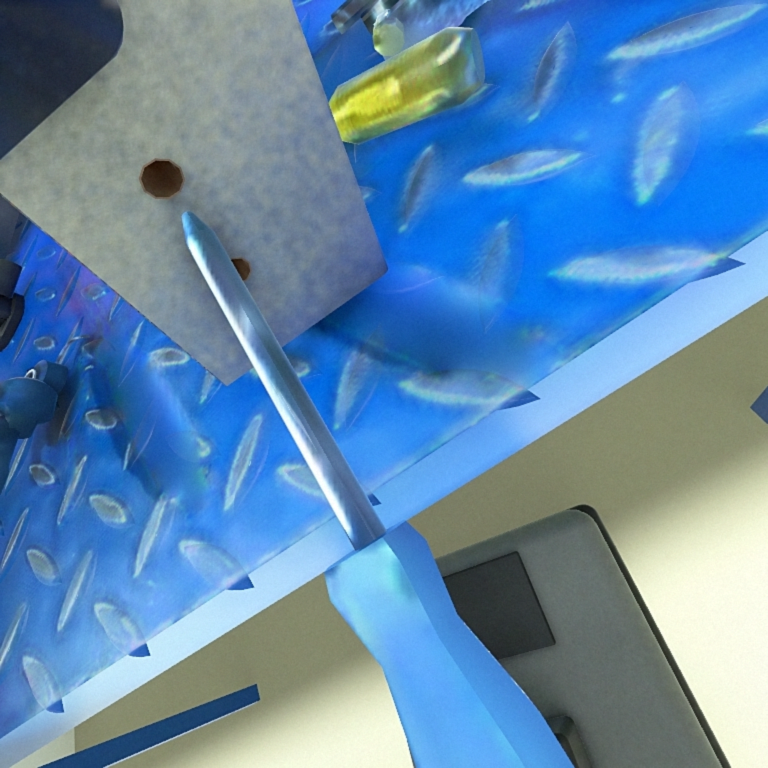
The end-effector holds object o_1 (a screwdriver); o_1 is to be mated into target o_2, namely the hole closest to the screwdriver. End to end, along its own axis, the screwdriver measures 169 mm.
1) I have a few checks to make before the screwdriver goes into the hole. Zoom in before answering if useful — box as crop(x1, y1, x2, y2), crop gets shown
crop(80, 90, 310, 320)
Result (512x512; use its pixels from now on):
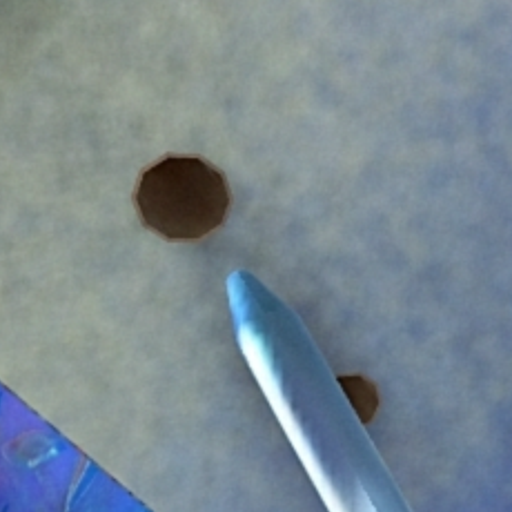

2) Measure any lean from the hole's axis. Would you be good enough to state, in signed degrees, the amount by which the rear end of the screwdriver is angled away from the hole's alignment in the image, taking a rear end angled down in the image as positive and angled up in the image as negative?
+22°

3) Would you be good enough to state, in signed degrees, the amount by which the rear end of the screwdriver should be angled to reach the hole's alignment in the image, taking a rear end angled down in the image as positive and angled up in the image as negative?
-22°

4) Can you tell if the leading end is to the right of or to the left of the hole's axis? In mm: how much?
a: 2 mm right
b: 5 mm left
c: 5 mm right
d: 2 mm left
a

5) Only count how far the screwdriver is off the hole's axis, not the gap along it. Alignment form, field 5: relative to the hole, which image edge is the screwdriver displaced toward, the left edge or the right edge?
Right edge

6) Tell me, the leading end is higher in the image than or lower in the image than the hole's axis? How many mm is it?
lower, 7 mm

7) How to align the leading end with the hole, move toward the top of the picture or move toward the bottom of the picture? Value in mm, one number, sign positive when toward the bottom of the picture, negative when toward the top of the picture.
-7

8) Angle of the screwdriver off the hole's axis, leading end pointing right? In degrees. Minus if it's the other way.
-2

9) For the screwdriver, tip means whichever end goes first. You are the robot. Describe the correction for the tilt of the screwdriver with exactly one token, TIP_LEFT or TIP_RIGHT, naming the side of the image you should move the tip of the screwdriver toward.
TIP_RIGHT

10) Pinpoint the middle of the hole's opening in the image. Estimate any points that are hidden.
(183, 199)

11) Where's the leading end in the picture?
(238, 278)

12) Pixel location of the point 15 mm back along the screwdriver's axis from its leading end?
(312, 407)

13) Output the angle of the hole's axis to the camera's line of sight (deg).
22°

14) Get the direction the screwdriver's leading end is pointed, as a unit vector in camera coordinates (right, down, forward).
[-0.52, -0.82, 0.22]

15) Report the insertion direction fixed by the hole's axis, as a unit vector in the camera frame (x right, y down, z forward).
[-0.53, -0.64, 0.55]

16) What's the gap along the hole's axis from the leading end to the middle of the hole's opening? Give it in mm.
1 mm

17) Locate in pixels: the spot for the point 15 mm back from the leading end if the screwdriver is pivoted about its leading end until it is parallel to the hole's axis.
(290, 357)

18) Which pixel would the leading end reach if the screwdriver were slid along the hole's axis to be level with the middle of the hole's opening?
(235, 273)
